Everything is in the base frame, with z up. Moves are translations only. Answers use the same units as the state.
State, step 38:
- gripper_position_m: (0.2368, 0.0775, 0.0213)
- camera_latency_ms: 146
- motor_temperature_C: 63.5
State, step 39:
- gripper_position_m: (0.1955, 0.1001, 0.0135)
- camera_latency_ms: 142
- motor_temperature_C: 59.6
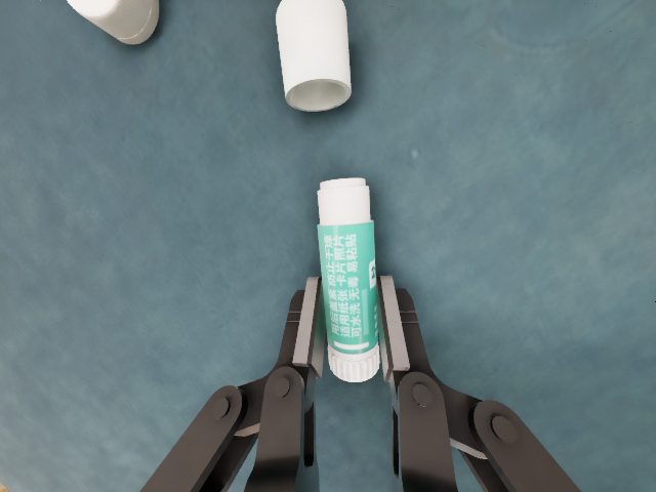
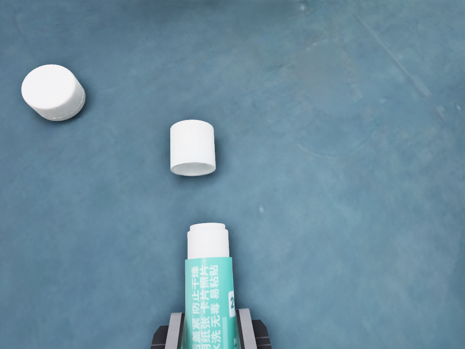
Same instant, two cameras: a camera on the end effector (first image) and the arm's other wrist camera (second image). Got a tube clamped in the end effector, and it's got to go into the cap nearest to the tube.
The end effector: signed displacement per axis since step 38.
(-0.0413, 0.0226, -0.0078)

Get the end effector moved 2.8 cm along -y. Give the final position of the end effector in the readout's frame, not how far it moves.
(0.1955, 0.0721, 0.0135)
